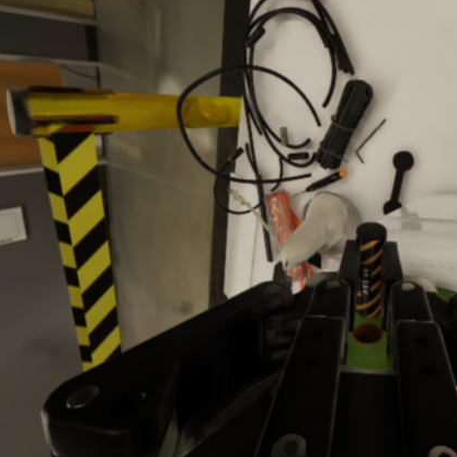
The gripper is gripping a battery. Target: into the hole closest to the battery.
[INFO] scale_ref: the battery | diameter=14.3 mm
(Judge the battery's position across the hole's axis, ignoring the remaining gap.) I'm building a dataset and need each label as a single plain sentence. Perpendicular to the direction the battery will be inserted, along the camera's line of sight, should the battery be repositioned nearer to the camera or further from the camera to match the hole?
It should be repositioned further from the camera.
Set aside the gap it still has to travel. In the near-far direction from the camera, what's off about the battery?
It's too near the camera.
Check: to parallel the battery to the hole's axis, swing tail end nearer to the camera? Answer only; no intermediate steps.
no
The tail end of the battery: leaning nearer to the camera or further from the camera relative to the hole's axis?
nearer
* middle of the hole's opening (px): (367, 333)
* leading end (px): (368, 309)
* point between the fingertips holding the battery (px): (370, 261)
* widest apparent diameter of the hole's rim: 28 px
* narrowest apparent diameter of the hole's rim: 19 px
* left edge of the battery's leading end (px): (355, 308)
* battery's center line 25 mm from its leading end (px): (370, 272)
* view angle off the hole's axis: 52°
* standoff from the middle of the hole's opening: 18 mm
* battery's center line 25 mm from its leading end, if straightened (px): (370, 265)
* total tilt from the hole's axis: 13°
